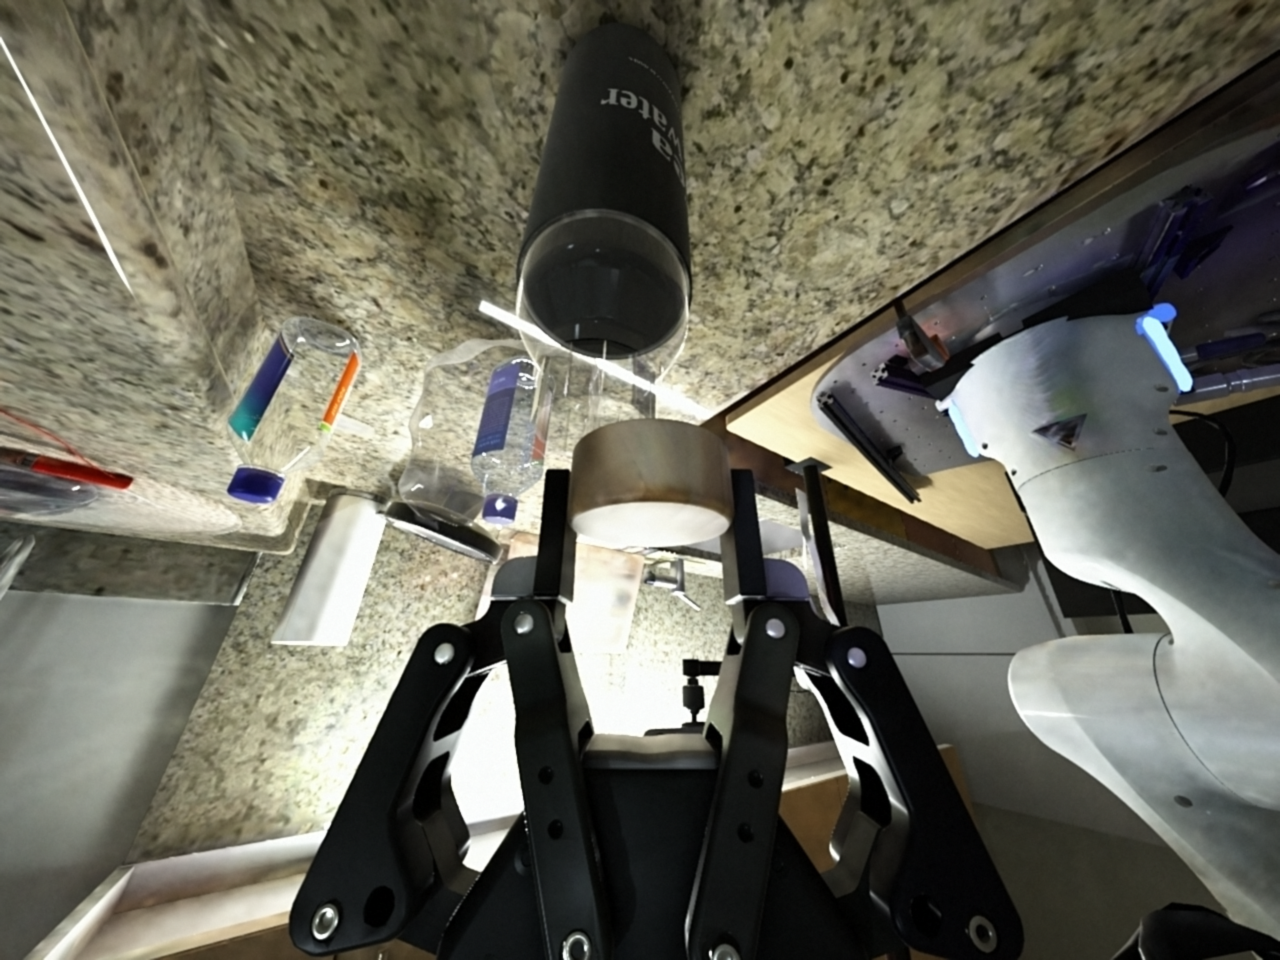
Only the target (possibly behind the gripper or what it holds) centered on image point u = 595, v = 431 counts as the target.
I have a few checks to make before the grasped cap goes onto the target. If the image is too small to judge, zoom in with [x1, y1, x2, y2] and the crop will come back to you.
[380, 220, 800, 640]
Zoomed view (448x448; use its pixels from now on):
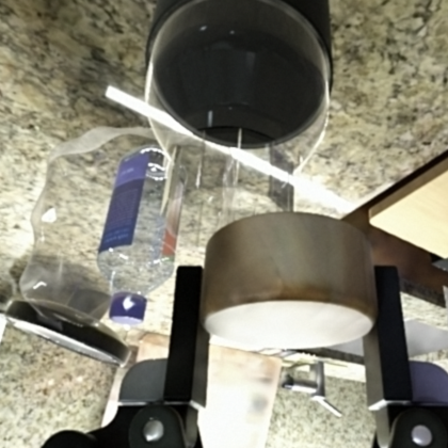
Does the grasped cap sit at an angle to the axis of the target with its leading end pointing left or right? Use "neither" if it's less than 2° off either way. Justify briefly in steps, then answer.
Leading end at (288, 254)
20 mm back along its center line: (288, 318)
If it were straight, that would be at (287, 317)
The difference has a component of 0.9 px right
At about 3.54 px/mm, that's 0.9 / 3.54 = 0.3 mm
Its rear end leans asin(0.3 / 20) = 1° that way, so its leading end points left
Final answer: neither
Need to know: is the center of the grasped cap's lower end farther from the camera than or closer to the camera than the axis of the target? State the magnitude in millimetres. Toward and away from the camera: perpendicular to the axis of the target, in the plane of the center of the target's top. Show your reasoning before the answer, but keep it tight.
Leading end at (288, 254), target at (229, 225)
Gap along the axis ≈ 12.2 mm
Pushed straight on, it lands at (288, 220)
Its miss has a component of 7.6 px closer to the camera
Scale that way ≈ 1.71 px/mm
Offset = 7.6 / 1.71 = 4.4 mm
Final answer: 4.4 mm closer
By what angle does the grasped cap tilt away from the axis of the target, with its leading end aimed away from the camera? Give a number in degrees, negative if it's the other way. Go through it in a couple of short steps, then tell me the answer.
If it were straight, the grasped cap would be seen about 62° from end-on
It's seen about 63° from end-on
Its rear end leans 63 - 62 = 1° farther from the camera, so its leading end points closer to the camera
Final answer: -1
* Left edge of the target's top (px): (161, 222)
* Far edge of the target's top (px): (231, 256)
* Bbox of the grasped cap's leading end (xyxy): [205, 209, 371, 286]
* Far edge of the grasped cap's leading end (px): (281, 286)
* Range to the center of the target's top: 13.2 cm
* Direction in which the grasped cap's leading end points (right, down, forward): [0.01, -0.92, 0.40]
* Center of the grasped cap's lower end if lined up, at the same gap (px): (226, 259)
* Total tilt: 2°
